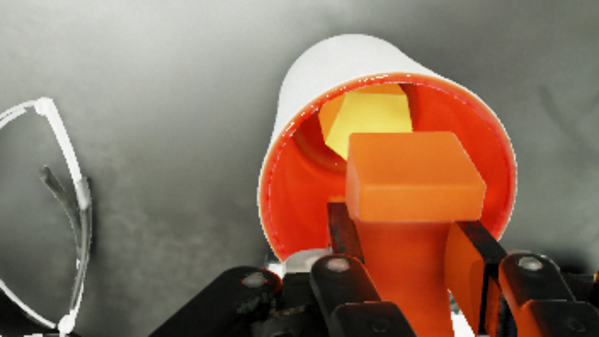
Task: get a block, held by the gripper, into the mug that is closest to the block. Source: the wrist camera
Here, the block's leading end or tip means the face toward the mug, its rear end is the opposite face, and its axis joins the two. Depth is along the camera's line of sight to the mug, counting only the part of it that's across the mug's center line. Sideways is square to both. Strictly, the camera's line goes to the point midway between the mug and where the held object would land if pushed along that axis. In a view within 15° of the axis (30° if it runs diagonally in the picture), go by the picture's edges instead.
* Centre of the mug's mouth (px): [388, 200]
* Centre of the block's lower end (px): [392, 221]
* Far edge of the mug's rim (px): [425, 292]
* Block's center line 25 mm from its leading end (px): [408, 274]
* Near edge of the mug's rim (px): [345, 92]
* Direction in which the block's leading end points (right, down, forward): [-0.03, -0.49, 0.87]
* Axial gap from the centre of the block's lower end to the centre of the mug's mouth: 25 mm
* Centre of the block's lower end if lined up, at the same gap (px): [403, 236]
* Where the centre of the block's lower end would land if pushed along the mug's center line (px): [378, 186]
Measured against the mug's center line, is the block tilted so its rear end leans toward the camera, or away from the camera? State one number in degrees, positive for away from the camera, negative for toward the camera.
5
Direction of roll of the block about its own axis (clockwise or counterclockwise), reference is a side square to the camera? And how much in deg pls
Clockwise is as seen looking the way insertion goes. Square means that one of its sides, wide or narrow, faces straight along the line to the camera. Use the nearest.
Clockwise, 19°
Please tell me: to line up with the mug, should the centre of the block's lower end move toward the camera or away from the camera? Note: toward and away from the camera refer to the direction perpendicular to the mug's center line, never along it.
Away
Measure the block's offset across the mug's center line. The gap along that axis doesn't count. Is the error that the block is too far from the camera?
No
